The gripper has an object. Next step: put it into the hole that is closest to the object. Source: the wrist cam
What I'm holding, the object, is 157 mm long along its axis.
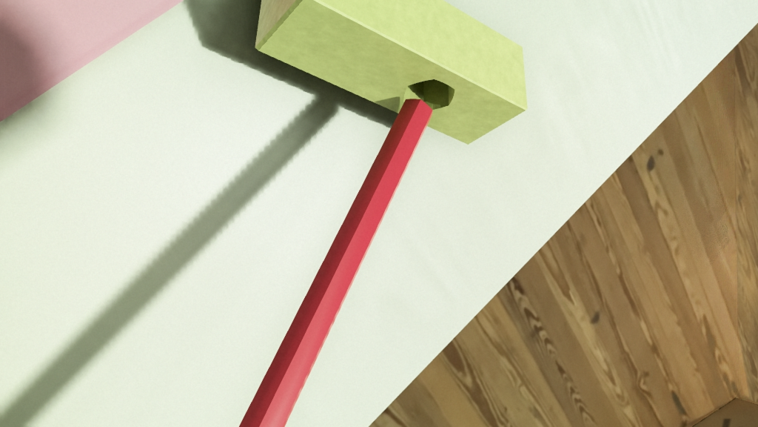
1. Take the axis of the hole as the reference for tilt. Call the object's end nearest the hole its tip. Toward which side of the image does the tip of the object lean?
Right
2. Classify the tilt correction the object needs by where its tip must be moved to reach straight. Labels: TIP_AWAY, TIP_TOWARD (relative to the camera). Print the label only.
TIP_TOWARD
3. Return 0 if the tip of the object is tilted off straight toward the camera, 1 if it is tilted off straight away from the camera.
1
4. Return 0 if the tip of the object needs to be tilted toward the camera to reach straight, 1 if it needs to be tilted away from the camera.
0
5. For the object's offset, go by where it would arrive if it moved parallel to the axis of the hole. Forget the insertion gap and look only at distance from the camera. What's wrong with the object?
Too far from the camera.
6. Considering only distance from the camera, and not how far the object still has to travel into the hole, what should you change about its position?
Move it closer to the camera
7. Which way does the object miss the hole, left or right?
left
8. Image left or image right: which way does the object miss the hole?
Image left
